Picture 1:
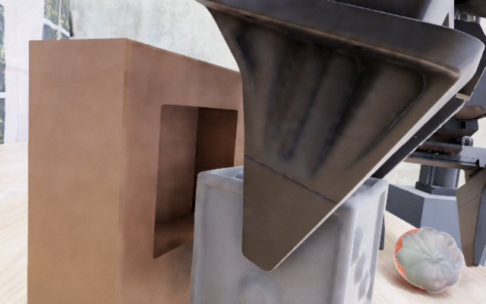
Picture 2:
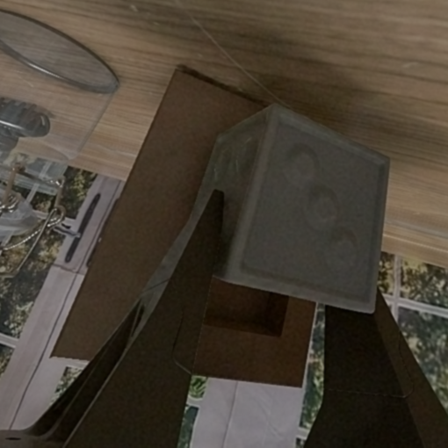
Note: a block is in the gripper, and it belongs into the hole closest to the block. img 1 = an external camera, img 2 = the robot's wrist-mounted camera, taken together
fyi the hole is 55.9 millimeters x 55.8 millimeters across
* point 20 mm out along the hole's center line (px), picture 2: (258, 265)
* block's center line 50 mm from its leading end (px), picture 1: (350, 262)
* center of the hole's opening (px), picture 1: (201, 173)
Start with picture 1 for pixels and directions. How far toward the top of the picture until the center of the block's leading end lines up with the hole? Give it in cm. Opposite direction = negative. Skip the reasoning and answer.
+1.89
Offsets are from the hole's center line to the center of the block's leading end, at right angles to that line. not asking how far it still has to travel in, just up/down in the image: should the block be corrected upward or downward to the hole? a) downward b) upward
b
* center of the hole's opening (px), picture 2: (242, 260)
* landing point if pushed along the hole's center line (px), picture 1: (206, 220)
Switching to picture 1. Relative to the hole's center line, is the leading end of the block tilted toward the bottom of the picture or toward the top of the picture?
up
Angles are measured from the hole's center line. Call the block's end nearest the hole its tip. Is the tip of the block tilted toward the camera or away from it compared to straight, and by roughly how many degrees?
Away from the camera, 4.6°
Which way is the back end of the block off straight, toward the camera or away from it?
Toward the camera, by 4.6°.
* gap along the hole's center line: 1.36 cm
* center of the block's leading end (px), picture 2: (253, 209)
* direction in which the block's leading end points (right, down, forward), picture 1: [-0.84, -0.14, 0.52]
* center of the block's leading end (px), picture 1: (232, 226)
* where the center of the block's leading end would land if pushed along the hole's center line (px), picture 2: (243, 210)
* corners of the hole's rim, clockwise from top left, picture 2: (205, 185), (305, 216), (280, 337), (161, 317)
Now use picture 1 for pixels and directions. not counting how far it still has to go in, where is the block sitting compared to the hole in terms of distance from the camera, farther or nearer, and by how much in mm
farther, 12.6 mm
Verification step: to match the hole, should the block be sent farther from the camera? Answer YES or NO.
NO
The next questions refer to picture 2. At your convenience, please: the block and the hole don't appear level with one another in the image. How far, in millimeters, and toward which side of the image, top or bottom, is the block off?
Toward the top, 22.5 mm
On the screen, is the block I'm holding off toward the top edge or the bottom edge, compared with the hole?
top
